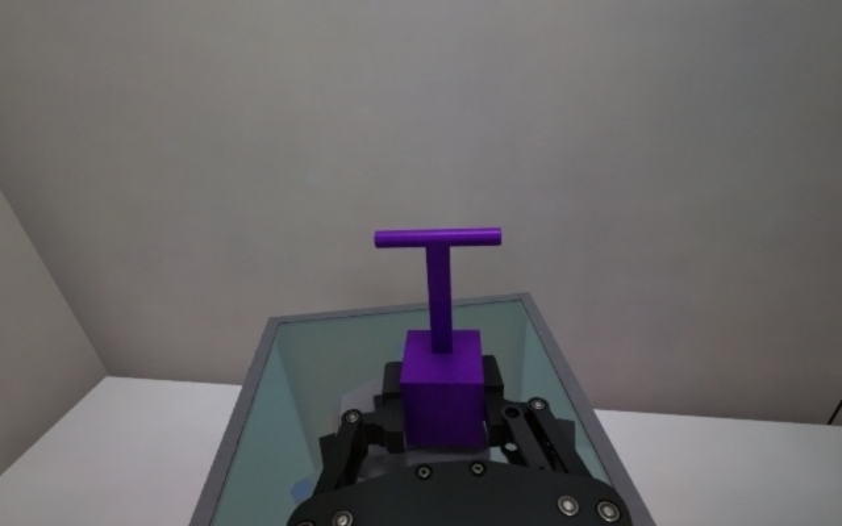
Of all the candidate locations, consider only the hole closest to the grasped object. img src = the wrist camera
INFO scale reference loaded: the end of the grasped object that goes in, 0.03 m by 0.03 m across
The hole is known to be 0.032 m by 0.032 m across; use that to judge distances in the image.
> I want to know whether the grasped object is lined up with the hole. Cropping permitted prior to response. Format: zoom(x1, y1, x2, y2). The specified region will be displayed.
zoom(320, 90, 730, 500)
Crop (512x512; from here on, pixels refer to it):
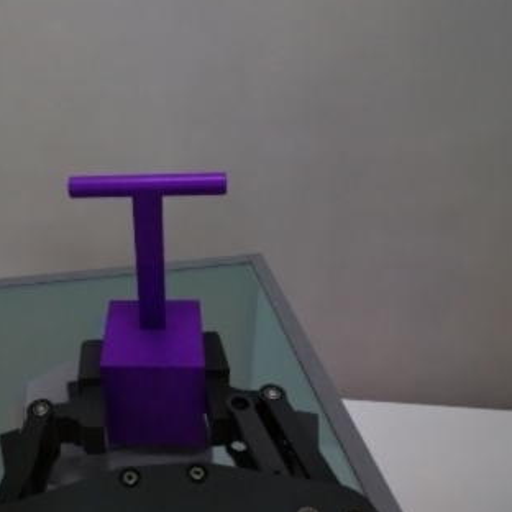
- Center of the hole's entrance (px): (112, 411)
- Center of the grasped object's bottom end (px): (156, 406)
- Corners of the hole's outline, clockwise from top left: (66, 381), (151, 371), (164, 444), (66, 457)
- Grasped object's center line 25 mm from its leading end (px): (154, 351)
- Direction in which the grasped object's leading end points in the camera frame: [0.06, 0.87, 0.49]
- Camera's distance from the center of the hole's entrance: 19.6 cm
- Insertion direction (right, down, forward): [0.06, 0.87, 0.50]
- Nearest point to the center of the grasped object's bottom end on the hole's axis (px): (111, 402)
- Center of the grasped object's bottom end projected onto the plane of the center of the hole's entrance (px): (157, 416)
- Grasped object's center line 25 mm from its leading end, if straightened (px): (153, 352)
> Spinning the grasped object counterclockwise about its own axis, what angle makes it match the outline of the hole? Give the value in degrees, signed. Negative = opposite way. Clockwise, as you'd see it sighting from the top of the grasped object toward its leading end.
10
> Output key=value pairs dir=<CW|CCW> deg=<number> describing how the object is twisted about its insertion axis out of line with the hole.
dir=CW deg=10
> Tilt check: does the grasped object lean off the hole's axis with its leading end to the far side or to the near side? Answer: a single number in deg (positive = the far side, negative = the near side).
-1
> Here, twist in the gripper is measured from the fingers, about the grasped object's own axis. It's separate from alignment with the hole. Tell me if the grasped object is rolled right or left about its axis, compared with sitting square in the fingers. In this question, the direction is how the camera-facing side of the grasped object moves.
Left
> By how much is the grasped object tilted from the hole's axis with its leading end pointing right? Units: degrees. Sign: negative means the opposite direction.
0
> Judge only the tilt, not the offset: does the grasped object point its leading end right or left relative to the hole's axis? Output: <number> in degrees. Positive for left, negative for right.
0
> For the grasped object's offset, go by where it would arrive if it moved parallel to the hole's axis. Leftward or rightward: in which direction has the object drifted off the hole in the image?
Rightward
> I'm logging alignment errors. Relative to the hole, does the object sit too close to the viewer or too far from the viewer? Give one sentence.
It sits too close to the viewer.
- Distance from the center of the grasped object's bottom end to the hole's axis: 15.8 mm
